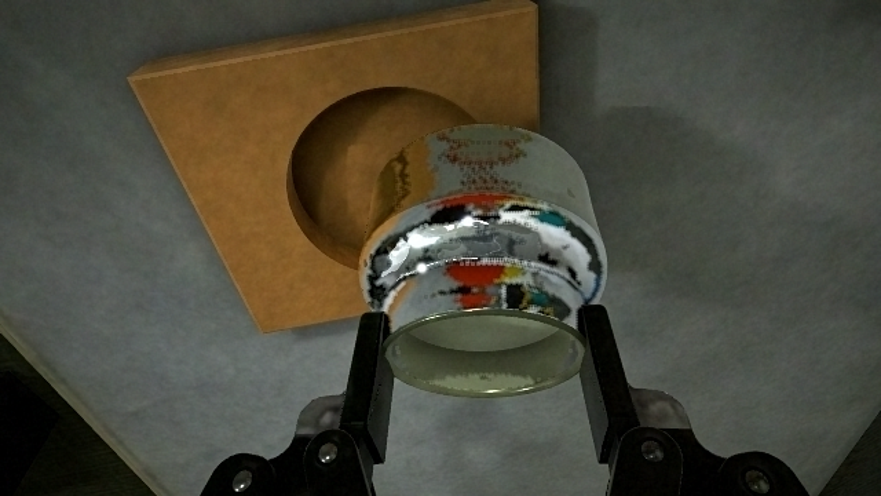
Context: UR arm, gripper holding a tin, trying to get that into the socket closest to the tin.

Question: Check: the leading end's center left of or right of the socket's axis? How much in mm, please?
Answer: Right, 29.8 mm

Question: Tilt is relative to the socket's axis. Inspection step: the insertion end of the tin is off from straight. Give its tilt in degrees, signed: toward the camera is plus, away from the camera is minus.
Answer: 16°

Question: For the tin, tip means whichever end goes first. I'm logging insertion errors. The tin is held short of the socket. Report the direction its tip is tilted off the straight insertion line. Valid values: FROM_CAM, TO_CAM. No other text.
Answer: TO_CAM

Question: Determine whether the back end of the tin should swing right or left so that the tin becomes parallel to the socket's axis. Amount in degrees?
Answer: Right, 11°

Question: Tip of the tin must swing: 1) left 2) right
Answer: 1

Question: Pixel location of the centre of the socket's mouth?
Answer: (396, 193)

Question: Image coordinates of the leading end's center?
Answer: (478, 203)

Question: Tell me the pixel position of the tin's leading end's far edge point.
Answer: (489, 262)

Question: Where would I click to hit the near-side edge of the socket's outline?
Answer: (367, 89)

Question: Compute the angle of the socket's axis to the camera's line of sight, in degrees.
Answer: 29°

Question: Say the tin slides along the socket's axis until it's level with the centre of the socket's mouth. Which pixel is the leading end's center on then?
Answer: (470, 182)

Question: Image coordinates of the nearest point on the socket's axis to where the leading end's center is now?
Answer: (398, 215)

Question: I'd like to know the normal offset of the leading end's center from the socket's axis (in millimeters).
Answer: 29.9 mm
